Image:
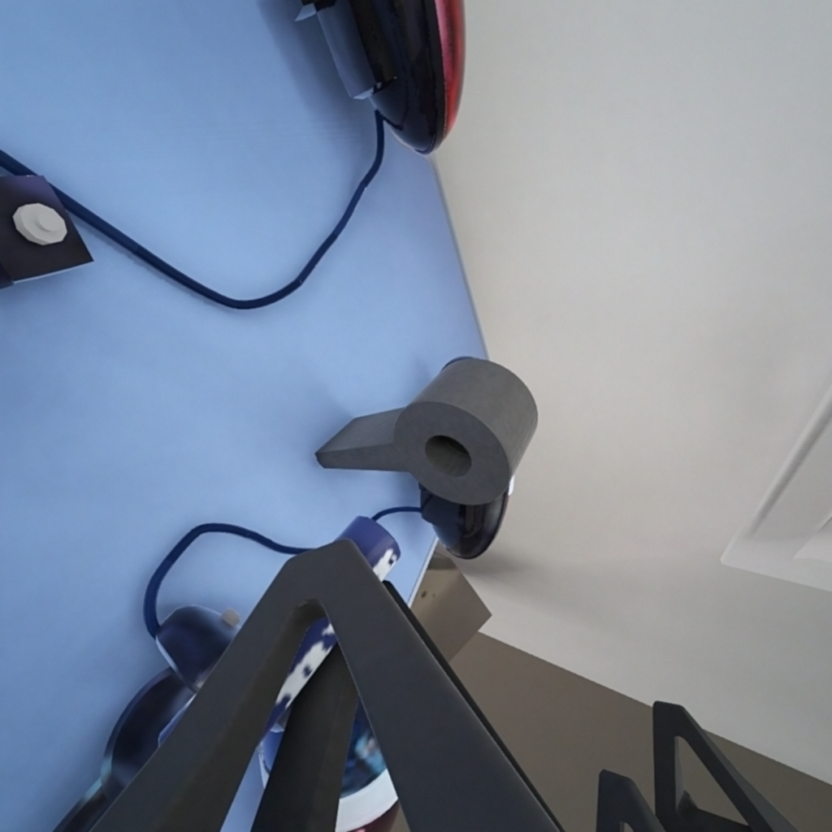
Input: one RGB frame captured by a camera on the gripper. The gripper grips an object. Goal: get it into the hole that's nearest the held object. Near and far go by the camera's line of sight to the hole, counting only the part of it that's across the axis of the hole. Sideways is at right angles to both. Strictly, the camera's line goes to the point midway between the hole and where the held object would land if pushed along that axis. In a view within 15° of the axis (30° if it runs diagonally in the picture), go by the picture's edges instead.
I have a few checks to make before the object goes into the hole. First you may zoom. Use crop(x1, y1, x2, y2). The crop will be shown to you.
crop(270, 380, 500, 610)
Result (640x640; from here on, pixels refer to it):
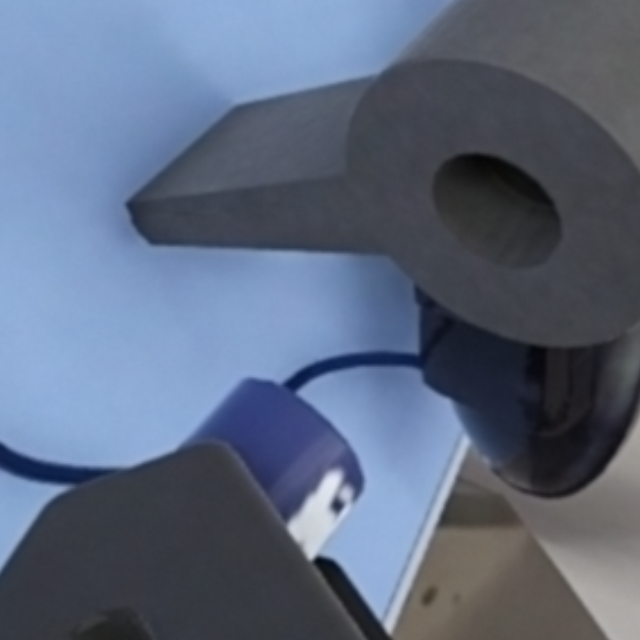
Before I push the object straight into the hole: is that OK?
No. Tilt the object's back end 2 degrees right and 9 degrees toward the camera, pivoting on its leading end. Move the object 2.2 mm right. Then guide it straight in.
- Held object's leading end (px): (309, 423)
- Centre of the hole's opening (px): (495, 212)
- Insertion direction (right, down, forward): [0.49, -0.53, 0.69]
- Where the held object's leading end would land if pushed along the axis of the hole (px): (479, 198)
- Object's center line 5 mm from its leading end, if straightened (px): (275, 468)
